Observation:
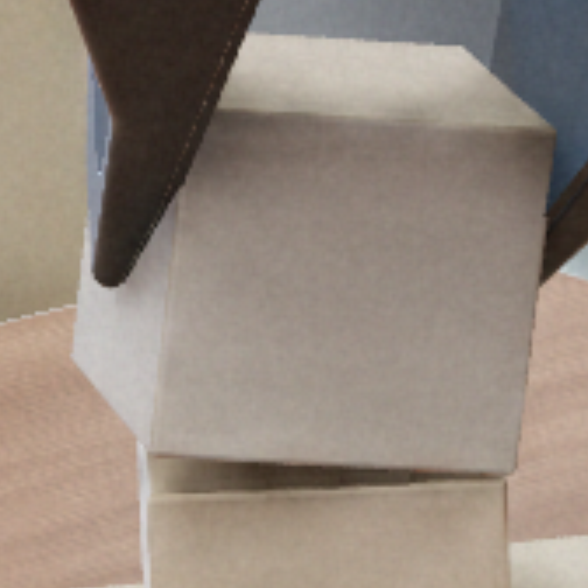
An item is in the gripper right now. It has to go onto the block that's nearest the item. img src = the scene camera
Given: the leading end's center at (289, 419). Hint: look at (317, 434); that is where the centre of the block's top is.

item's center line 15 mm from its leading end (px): (312, 237)
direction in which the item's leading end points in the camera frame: [-0.11, 0.96, 0.25]
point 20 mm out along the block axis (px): (308, 194)
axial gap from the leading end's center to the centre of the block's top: 2.7 mm
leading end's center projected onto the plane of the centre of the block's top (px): (291, 451)

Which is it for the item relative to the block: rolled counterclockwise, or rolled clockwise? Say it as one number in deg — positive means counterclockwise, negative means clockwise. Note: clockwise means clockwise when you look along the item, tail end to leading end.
11

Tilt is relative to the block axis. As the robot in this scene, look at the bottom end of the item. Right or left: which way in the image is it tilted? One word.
left

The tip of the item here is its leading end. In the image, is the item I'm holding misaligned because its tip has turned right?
No

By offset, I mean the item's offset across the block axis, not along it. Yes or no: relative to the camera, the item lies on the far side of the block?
No

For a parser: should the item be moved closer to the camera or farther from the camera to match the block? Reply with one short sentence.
It should be moved farther from the camera.

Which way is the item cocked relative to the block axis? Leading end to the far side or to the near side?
near side

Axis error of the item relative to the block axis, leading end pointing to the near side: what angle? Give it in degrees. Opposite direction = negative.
2

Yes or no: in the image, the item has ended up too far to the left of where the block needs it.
Yes

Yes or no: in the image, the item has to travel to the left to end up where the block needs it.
No

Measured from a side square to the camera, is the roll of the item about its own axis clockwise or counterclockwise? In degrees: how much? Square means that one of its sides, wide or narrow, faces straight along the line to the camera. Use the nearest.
16° counterclockwise
